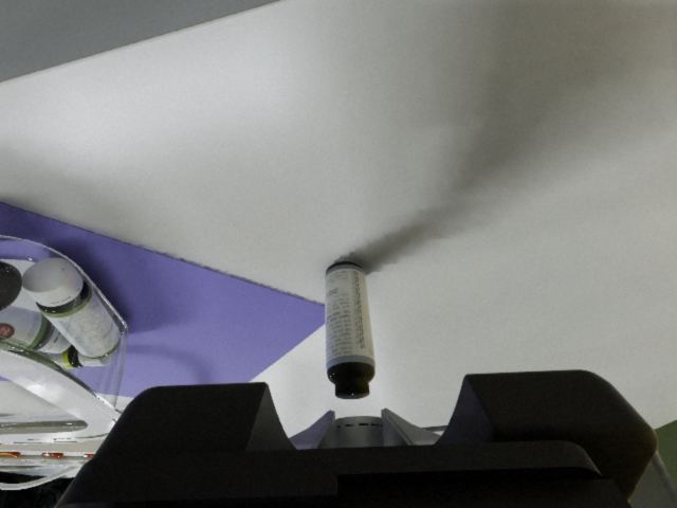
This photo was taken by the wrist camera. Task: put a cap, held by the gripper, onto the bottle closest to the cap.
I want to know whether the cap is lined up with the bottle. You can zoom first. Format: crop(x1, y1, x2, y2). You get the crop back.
crop(310, 360, 420, 470)
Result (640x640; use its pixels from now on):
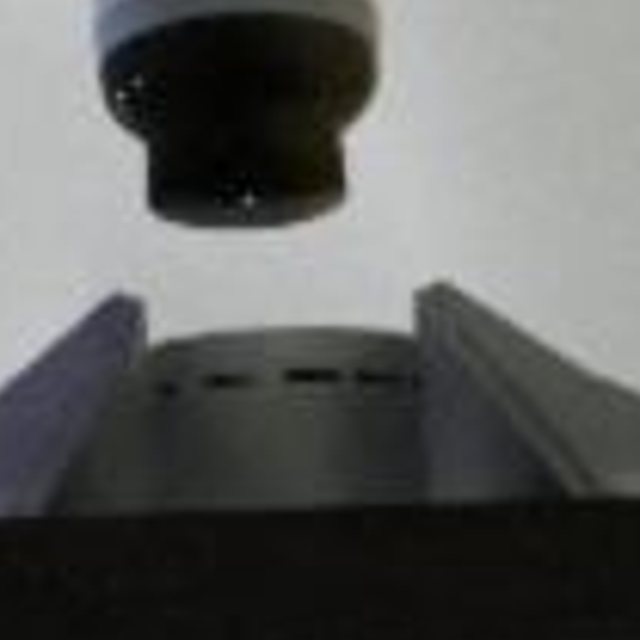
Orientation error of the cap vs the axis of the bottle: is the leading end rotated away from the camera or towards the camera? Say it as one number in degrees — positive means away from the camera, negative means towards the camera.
-6
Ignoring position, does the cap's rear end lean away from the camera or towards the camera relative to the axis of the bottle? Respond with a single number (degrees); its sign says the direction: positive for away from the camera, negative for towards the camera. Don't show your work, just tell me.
+6
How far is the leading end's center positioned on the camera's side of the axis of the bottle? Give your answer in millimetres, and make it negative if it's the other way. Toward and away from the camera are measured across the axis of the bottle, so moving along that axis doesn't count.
0
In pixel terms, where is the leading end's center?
(283, 346)
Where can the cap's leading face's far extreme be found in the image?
(284, 364)
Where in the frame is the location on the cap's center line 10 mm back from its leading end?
(290, 496)
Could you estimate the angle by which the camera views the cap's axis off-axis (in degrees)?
83
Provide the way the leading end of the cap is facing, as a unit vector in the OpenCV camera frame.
[-0.02, -0.84, 0.54]
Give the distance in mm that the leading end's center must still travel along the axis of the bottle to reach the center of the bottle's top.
11 mm
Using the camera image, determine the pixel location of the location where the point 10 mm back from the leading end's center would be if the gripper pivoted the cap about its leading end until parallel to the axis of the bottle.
(293, 494)
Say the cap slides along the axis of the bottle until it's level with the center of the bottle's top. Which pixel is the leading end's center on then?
(273, 199)
